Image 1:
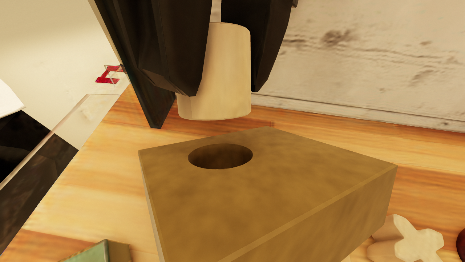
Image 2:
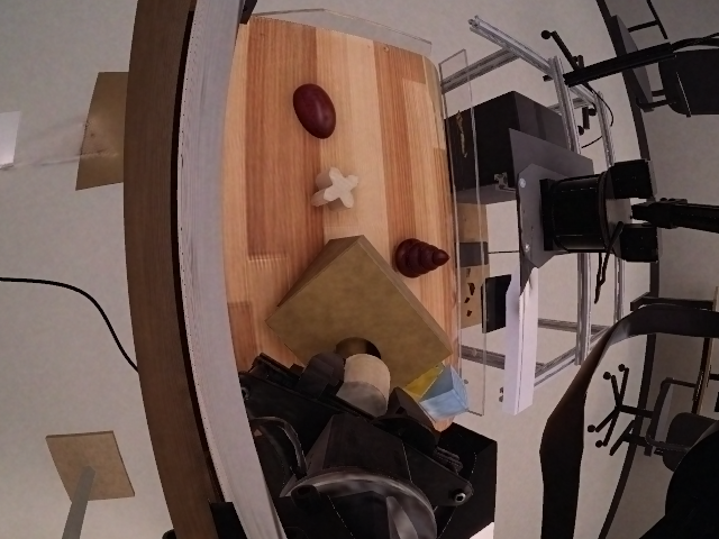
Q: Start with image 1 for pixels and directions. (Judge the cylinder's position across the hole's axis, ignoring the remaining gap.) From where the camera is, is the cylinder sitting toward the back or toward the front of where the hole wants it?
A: front
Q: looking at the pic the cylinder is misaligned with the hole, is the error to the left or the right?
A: to the left
